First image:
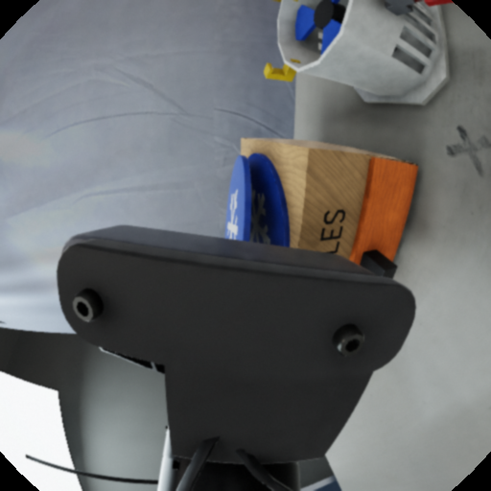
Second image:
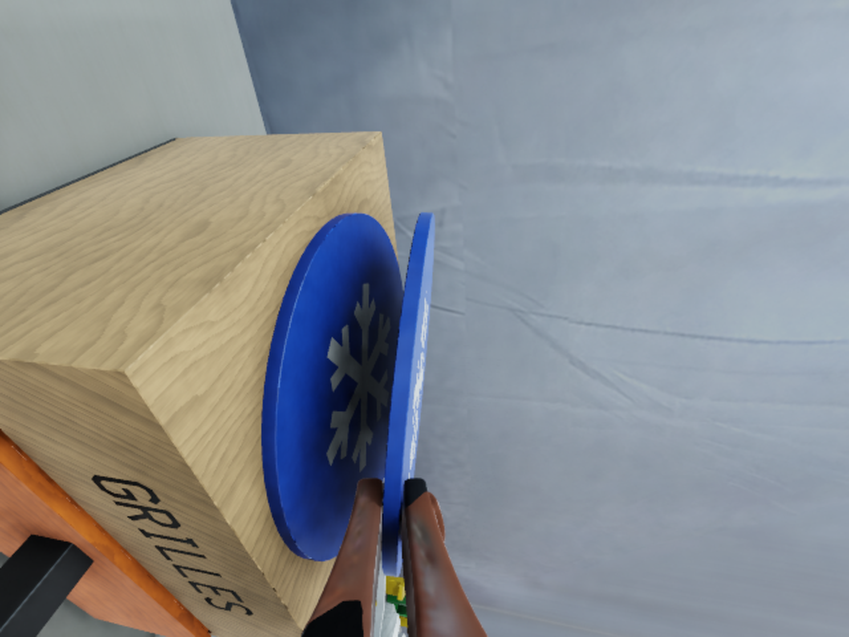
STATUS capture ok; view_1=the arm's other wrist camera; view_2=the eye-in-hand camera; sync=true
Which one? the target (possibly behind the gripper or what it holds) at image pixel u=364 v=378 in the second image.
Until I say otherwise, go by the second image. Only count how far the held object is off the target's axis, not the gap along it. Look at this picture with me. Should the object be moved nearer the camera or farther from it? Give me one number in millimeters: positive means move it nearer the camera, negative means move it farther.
-1.9 mm
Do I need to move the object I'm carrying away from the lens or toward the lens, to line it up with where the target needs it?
I need to move it away from the lens.
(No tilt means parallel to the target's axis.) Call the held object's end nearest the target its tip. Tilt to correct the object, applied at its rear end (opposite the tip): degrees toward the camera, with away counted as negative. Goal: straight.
10°
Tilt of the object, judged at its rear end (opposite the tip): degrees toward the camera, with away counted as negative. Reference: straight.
-10°
